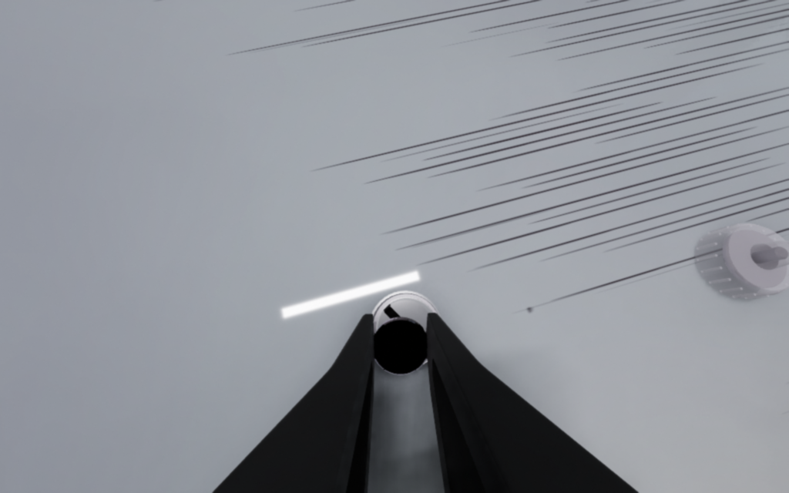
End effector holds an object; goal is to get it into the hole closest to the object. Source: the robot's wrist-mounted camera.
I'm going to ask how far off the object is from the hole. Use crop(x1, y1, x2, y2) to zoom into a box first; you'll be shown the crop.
crop(330, 270, 490, 430)
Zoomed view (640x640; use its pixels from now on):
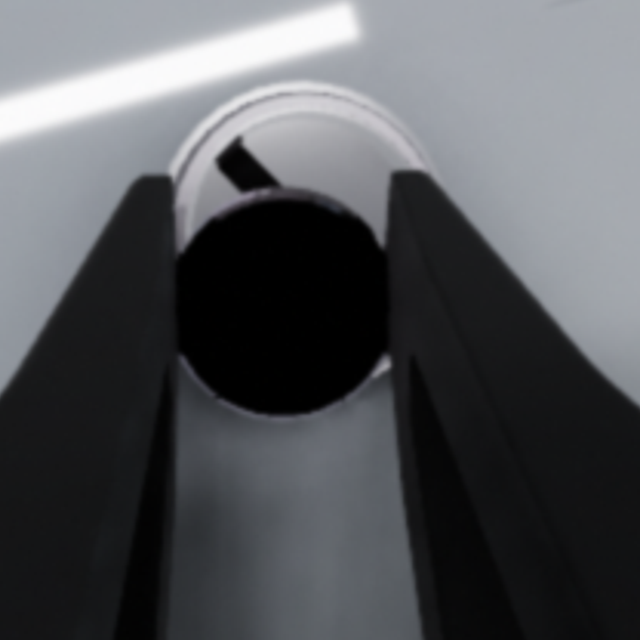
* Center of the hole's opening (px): (308, 231)
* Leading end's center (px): (282, 294)
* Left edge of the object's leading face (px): (169, 294)
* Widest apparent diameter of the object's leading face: 224 px
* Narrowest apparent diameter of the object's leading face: 219 px
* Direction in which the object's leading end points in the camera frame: [-0.02, -0.05, 1.00]
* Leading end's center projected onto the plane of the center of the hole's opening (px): (279, 293)
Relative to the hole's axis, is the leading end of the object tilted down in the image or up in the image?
Up
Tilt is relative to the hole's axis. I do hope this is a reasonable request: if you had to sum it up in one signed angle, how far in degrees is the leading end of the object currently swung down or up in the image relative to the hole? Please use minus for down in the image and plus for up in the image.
+19°
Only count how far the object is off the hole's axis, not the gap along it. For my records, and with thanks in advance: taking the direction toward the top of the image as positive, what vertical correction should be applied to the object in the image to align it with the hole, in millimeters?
+5.5 mm
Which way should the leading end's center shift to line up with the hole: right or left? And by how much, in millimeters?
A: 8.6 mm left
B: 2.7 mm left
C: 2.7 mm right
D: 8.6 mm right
C
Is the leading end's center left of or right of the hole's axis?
Left
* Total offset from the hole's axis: 6.2 mm
